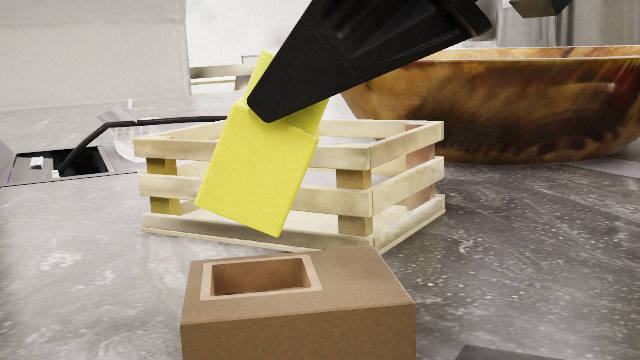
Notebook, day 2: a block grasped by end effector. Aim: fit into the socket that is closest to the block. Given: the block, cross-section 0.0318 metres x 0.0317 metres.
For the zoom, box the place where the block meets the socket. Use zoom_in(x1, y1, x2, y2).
zoom_in(60, 30, 370, 340)
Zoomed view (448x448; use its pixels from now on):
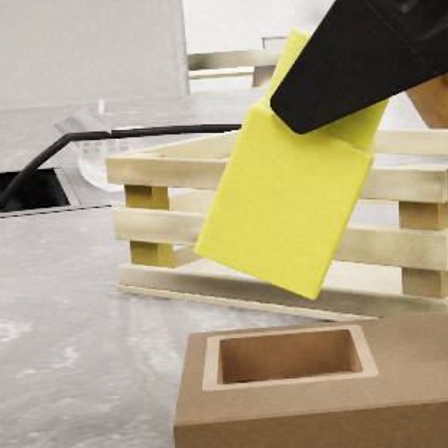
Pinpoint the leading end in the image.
(261, 260)
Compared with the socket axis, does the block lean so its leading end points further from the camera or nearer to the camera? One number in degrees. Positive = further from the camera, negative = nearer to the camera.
4
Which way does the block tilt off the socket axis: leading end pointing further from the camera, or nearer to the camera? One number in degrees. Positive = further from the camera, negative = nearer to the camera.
4
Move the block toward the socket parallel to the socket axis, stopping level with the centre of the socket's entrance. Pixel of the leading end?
(268, 358)
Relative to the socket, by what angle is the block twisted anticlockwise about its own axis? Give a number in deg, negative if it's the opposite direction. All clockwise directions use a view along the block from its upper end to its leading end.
-7
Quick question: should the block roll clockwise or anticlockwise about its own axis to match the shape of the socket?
anticlockwise
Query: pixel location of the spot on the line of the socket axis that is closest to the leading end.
(281, 257)
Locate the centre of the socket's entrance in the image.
(287, 354)
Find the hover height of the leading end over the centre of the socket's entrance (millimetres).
26.4 mm
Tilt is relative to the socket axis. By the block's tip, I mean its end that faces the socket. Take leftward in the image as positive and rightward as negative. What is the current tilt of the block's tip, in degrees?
25°
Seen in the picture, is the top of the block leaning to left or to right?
right
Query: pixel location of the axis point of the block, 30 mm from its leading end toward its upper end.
(304, 152)
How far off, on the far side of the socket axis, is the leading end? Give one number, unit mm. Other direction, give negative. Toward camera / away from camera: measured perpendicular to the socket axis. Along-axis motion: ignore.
-1.9
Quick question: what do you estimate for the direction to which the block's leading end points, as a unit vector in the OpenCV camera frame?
[-0.38, 0.90, 0.19]
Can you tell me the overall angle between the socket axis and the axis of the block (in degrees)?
25 deg
